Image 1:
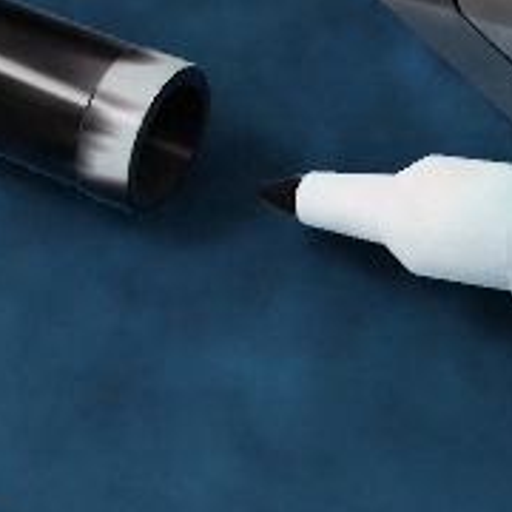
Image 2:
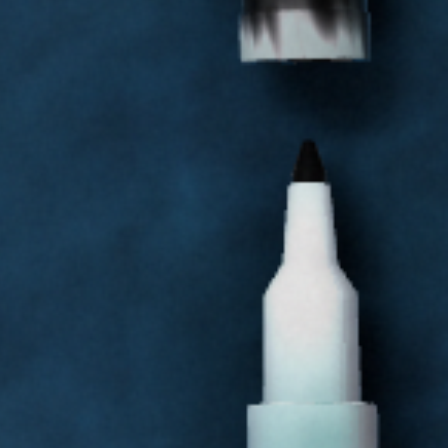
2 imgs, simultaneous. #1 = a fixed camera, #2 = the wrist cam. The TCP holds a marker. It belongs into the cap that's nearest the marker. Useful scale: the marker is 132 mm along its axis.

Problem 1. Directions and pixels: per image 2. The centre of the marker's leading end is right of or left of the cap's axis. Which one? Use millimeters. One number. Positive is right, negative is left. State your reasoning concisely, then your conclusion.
Leading end at (308, 141), cap at (305, 60)
Gap along the axis ≈ 10.5 mm
Pushed straight in, it lands at (306, 61)
Its miss has a component of 1.6 px right
Scale that way ≈ 8.07 px/mm
Offset = 1.6 / 8.07 = 0.2 mm
=> 0.2

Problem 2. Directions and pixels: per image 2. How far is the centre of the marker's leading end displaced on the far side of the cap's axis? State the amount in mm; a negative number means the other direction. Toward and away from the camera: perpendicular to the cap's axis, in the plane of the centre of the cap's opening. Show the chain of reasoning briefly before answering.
Image 2: leading end at (308, 141), cap at (305, 60)
Image 1: leading end at (262, 191), cap at (169, 141)
Let g be the gap along the axis, d the offset away from image 2's camera, and s the offset to the right in image 2
s ≈ 0.2 mm
In image 2 it looks 10.5 mm out along the axis: 1.0 g + 0.02 d = 10.5
In image 1 it looks 1.2 mm across the axis (down is positive): 0.61 d - 0.79 s = 1.2
Solving: g = 10.5 mm, d = 2.2 mm
=> 2.2

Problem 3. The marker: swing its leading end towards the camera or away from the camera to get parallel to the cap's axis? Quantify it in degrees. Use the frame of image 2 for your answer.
Towards, 18°
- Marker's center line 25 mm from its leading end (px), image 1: (471, 221)
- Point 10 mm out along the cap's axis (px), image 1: (256, 175)
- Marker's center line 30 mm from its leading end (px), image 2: (311, 373)
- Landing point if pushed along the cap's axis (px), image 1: (172, 155)
